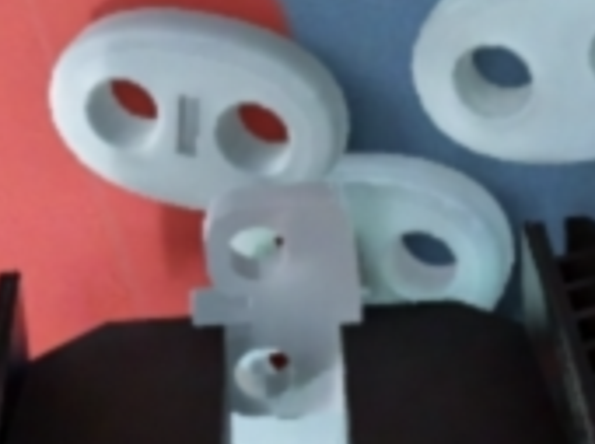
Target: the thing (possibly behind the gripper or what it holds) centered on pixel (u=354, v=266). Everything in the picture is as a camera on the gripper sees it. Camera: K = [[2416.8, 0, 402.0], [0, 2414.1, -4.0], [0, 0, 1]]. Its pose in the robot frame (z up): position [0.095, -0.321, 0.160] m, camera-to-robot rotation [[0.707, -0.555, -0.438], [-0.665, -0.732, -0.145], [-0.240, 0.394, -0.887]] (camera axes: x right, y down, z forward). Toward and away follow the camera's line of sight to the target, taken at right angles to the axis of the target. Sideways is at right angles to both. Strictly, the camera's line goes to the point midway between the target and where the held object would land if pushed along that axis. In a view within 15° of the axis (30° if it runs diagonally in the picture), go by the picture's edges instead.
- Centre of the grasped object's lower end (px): (275, 290)
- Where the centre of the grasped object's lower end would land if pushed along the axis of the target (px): (293, 260)
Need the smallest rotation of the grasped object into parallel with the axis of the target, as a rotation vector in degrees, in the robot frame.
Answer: [-13, -13, 0]
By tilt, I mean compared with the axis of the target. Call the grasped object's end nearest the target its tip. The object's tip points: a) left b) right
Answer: a
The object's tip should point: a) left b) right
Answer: b
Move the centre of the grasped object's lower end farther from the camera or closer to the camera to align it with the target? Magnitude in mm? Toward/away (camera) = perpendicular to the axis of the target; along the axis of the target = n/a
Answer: Closer, 2.1 mm
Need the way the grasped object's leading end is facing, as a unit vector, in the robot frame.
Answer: [-0.22, 0.22, -0.95]
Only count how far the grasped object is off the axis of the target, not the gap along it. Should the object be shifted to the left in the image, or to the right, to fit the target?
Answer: It should be shifted to the right.
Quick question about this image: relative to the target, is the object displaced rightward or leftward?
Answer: It's displaced leftward.
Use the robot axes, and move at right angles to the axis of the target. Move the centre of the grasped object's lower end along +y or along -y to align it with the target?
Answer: -y
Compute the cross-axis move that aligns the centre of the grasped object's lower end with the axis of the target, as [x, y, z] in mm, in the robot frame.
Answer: [3.6, -3.2, 0.0]
